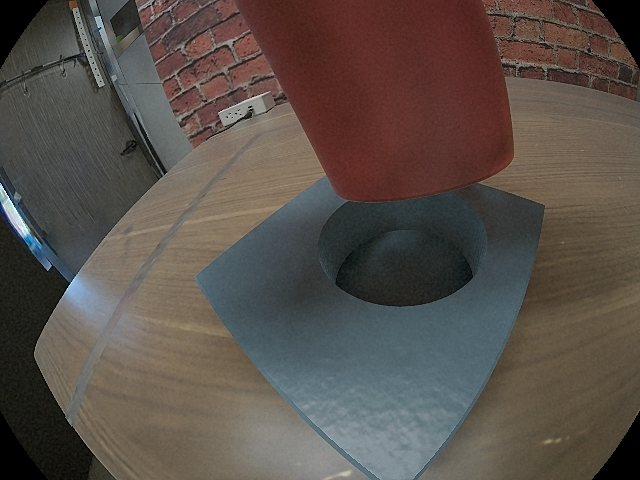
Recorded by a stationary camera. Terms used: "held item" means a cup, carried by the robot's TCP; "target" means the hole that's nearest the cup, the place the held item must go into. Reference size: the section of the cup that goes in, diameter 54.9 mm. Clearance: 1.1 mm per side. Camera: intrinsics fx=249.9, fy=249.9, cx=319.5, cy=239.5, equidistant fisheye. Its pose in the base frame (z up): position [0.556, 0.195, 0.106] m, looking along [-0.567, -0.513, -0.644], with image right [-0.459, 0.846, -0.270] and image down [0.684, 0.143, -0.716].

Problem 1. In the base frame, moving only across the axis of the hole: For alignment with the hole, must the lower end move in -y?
Yes

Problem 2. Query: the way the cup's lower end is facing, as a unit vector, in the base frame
[0.19, 0.22, -0.96]

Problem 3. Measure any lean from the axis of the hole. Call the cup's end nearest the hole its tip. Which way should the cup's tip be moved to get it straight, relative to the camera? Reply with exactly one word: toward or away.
away

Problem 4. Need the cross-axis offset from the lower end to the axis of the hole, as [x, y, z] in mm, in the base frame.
[2.8, -7.1, 0.0]

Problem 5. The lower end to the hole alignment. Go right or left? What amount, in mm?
Left, 7.5 mm

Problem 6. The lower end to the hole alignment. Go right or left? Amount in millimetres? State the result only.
Left, 7.5 mm

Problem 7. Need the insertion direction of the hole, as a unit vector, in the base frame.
[0.00, 0.00, -1.00]

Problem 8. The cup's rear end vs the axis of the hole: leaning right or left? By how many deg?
Left, 10°

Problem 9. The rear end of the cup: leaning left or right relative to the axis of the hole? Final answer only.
Left

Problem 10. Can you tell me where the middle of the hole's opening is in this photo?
(401, 230)

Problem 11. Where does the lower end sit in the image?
(422, 164)

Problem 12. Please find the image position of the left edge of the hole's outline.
(320, 233)

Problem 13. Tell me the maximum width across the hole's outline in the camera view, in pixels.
169 px

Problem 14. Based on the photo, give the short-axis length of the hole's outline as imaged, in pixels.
121 px

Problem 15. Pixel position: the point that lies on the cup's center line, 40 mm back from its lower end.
(372, 25)

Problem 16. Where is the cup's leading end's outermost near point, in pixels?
(426, 198)

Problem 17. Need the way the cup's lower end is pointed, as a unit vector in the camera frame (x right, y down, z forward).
[0.36, 0.84, 0.40]

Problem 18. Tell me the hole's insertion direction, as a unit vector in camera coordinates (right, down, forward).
[0.27, 0.72, 0.64]

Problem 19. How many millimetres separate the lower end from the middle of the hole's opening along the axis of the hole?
23.2 mm

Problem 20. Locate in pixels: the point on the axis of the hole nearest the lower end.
(395, 167)

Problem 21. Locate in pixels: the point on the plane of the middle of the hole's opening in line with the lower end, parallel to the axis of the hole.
(424, 227)

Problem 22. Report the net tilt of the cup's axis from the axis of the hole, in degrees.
17°
